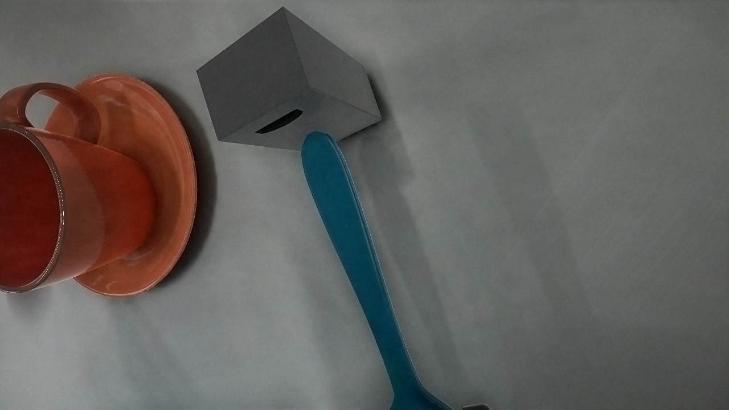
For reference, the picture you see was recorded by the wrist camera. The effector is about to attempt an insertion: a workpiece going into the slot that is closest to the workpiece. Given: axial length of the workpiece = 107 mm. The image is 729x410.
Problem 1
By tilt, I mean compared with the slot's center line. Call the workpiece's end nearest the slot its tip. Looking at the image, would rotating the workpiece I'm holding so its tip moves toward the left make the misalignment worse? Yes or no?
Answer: Yes
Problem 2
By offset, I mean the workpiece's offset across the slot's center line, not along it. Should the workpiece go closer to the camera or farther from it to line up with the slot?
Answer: Closer
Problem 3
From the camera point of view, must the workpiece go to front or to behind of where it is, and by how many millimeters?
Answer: To front, 3.1 mm
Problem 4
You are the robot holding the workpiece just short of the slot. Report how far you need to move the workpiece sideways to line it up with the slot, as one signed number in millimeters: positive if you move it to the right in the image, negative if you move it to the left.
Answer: -7.0 mm
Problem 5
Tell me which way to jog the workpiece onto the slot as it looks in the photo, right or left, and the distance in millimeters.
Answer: Left, 7.0 millimeters
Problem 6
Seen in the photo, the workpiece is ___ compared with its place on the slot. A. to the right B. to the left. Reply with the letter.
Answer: A
